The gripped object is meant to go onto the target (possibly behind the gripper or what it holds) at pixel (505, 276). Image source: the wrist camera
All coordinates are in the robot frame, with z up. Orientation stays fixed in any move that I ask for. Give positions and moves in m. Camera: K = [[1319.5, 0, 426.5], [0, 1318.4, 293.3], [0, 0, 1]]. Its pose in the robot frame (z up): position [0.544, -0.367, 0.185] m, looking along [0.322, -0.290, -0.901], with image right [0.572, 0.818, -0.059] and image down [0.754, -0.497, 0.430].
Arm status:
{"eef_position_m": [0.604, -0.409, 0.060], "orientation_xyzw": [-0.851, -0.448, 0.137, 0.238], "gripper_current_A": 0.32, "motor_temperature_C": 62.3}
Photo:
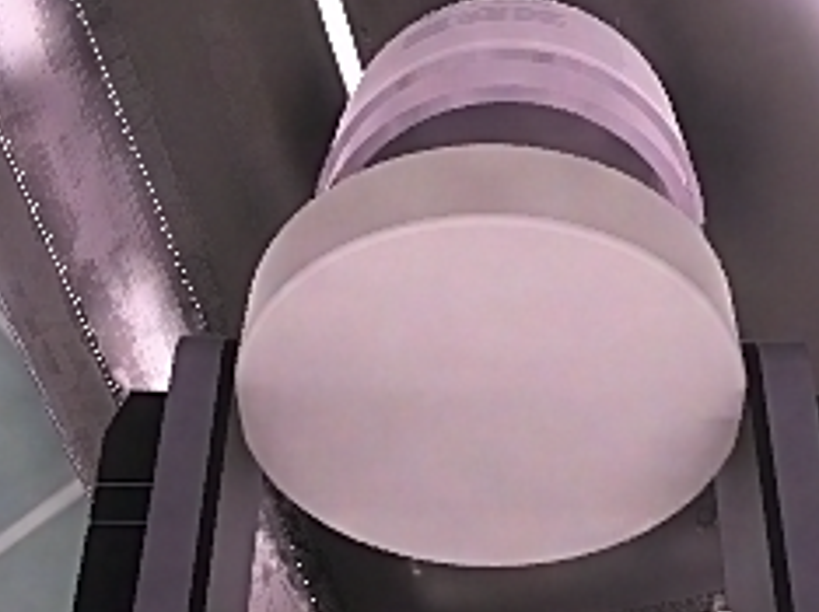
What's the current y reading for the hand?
-0.409 m

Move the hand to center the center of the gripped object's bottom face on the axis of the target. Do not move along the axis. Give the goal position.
[0.602, -0.405, 0.060]
